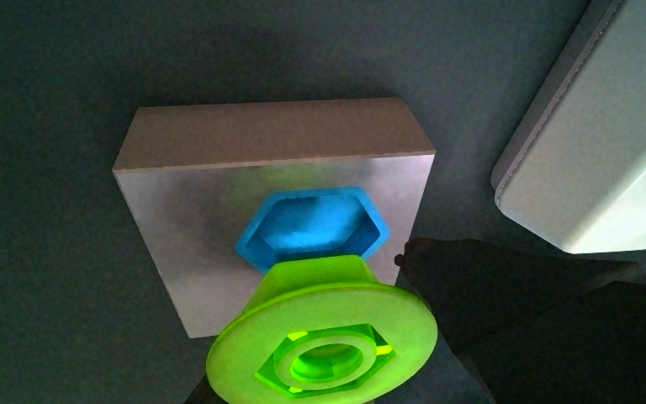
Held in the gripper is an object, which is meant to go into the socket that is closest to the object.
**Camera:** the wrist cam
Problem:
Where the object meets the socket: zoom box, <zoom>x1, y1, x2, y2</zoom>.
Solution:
<zoom>150, 124, 430, 404</zoom>
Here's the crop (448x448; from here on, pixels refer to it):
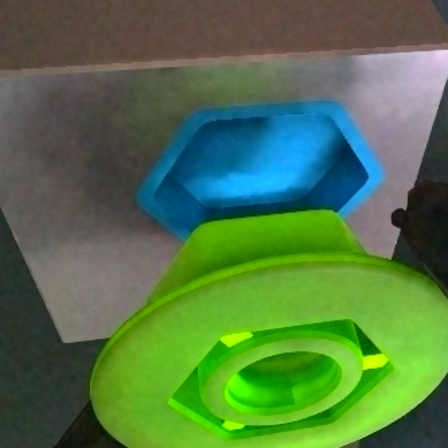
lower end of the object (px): (265, 285)
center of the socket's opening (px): (263, 187)
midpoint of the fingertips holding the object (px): (267, 315)
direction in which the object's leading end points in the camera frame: [-0.17, -0.61, 0.78]
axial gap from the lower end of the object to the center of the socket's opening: 13 mm
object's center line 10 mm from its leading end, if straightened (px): (279, 371)
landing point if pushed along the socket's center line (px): (252, 199)
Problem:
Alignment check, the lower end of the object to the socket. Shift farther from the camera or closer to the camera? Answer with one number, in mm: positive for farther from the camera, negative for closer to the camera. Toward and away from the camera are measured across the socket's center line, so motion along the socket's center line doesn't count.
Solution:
-2
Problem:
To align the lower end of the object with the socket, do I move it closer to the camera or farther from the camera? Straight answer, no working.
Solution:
closer
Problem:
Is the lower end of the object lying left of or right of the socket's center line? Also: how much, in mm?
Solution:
left, 2 mm
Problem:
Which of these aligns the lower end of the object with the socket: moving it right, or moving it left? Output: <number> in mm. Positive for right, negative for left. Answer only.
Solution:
2
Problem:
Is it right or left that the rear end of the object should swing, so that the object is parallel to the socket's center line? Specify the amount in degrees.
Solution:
left, 1.4 degrees
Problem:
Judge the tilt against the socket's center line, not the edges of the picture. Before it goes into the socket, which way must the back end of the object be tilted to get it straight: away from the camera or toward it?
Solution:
The back end must be tilted 5.6° away from the camera.
